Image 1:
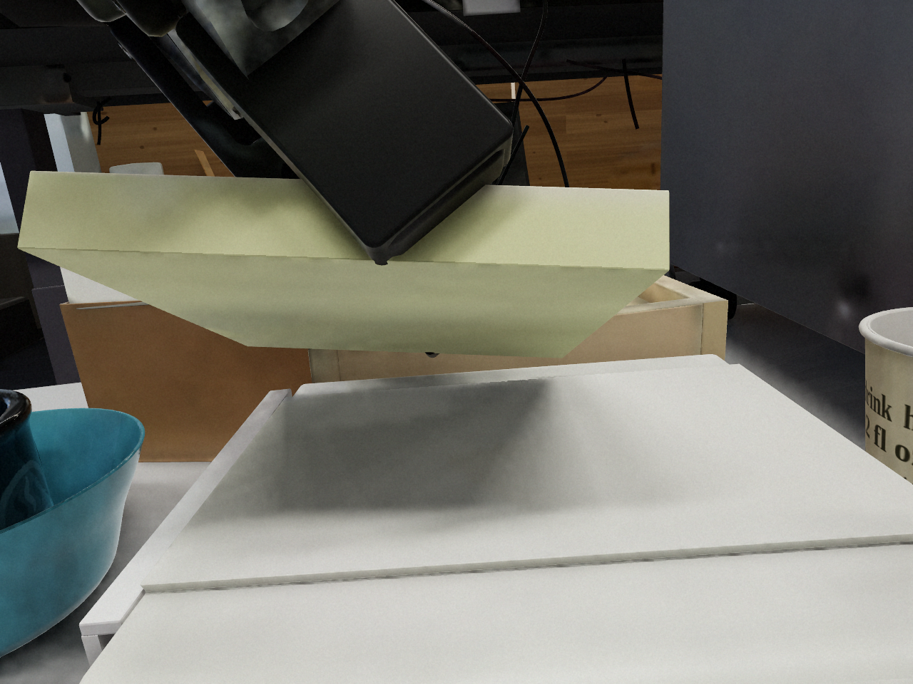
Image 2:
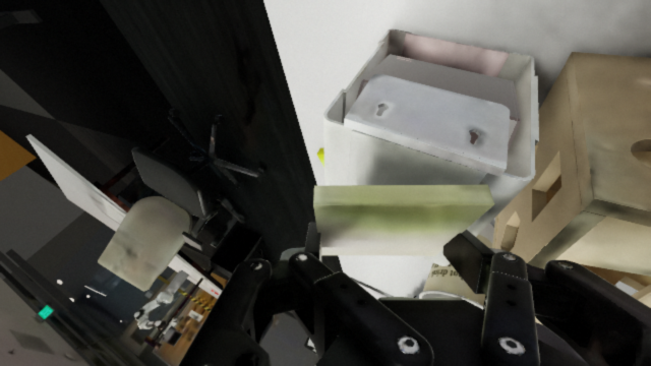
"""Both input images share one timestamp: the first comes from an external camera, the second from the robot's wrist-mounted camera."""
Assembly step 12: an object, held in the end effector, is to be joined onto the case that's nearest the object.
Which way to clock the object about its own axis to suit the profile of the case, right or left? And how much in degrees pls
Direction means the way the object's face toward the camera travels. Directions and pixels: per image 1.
Right, 0.2°

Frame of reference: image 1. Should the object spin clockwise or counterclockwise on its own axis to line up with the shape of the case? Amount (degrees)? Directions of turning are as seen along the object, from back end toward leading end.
Counterclockwise, 0.2°

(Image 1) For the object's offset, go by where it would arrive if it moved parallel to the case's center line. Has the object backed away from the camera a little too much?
No

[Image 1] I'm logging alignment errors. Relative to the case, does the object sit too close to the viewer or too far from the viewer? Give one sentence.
It sits too close to the viewer.

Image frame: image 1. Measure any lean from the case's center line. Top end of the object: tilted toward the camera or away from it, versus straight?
Away

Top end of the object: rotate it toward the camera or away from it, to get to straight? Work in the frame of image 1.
Toward
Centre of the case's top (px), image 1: [509, 436]
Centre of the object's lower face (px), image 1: [382, 322]
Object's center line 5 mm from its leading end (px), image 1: [384, 295]
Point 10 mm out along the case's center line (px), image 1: [507, 389]
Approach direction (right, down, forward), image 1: [0.07, 0.96, 0.27]
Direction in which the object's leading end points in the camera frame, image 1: [-0.04, 0.99, -0.16]
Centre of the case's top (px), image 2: [398, 207]
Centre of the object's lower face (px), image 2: [385, 219]
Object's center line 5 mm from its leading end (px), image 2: [386, 227]
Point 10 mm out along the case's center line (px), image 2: [394, 219]
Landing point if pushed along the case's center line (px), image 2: [398, 186]
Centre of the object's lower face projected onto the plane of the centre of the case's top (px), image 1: [397, 454]
